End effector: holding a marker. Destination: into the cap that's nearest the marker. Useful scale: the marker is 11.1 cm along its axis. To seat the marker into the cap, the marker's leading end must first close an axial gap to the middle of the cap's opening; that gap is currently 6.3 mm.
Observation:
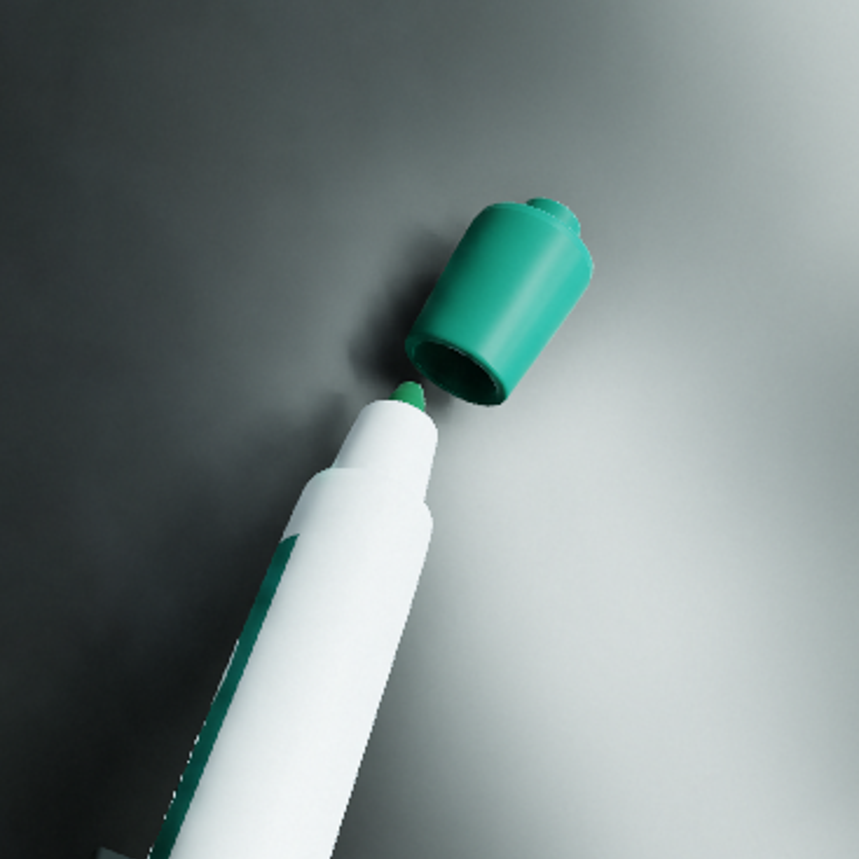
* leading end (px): (412, 388)
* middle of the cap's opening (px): (453, 372)
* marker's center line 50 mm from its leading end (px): (294, 709)
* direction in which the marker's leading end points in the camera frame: [0.34, -0.82, 0.46]
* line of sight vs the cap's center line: 66.6 degrees
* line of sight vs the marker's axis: 50.0 degrees
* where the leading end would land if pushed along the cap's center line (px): (436, 353)
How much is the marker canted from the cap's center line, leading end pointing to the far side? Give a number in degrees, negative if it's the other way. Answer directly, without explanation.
19.5
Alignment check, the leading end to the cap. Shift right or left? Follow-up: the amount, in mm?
right, 4 mm
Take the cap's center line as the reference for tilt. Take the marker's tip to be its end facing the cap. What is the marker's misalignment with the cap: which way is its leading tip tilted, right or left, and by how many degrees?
Left, 11.4 degrees
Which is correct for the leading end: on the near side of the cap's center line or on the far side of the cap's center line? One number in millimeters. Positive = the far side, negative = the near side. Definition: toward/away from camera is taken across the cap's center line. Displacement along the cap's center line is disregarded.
-2
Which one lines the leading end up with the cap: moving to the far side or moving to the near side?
far side
